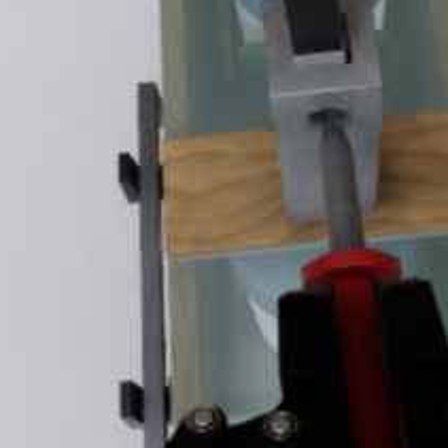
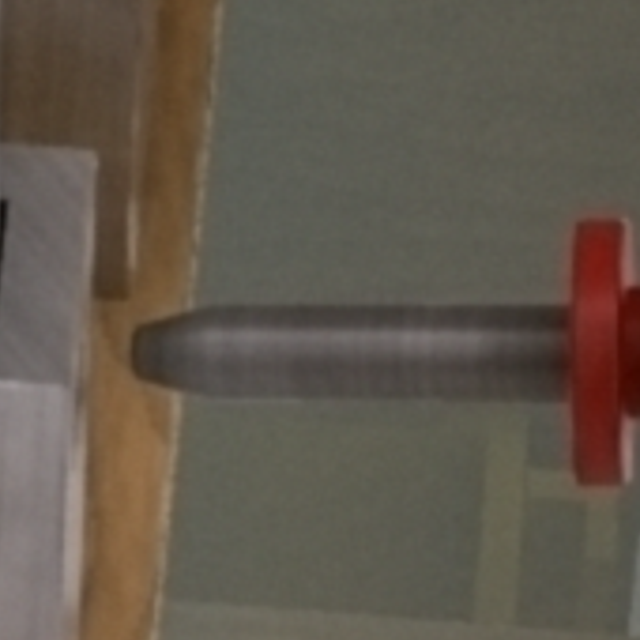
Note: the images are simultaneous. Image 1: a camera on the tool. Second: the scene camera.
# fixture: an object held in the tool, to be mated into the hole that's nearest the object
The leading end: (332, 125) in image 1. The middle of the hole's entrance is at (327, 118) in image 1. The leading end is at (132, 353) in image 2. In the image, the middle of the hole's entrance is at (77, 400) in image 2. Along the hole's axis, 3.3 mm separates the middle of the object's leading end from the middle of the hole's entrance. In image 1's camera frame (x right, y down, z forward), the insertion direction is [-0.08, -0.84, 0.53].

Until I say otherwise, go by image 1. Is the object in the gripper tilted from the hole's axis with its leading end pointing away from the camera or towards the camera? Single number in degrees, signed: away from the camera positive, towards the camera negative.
7
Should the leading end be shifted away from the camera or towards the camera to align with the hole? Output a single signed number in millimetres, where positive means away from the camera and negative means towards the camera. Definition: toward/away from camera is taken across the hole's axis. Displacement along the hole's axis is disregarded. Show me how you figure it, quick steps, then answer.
Image 1: leading end at (332, 125), hole at (327, 118)
Image 2: leading end at (132, 353), hole at (77, 400)
Let g be the gap along the axis, d the offset away from image 1's camera, and s the offset to the right in image 1
s ≈ 0.7 mm
In image 1 it looks 1.3 mm out along the axis: 0.91 g + 0.4 d = 1.3
In image 2 it looks -3.1 mm across the axis (down is positive): 0.64 d - 0.77 s = -3.1
Solving: g = 3.2 mm, d = -4.0 mm
=> 4.0
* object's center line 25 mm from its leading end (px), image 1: (348, 257)
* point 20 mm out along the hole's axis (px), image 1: (340, 224)
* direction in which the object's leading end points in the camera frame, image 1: [-0.08, -0.77, 0.63]
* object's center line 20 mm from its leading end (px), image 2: (461, 352)
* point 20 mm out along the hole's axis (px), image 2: (403, 425)
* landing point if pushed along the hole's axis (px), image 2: (79, 349)
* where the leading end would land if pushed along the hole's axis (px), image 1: (330, 109)
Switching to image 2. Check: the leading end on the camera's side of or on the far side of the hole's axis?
camera's side
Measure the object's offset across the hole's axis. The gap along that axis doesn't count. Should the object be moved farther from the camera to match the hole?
Yes
